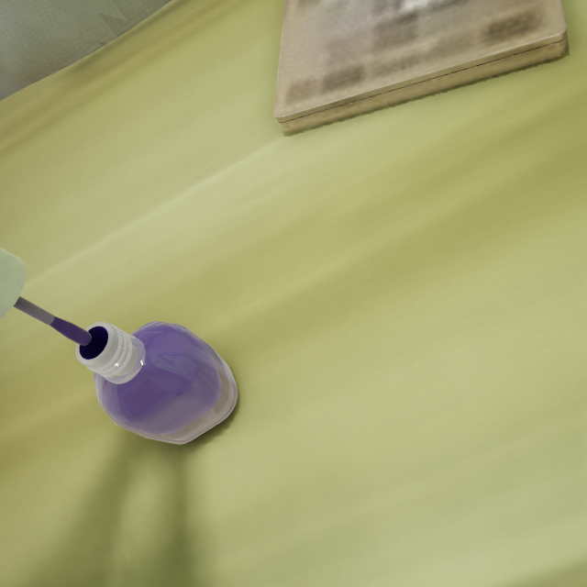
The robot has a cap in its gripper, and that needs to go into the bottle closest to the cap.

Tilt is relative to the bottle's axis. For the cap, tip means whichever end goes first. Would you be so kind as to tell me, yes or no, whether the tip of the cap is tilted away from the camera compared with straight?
No
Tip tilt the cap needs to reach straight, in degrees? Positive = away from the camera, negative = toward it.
+4°
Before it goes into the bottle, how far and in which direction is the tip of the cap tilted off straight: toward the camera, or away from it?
4° toward the camera
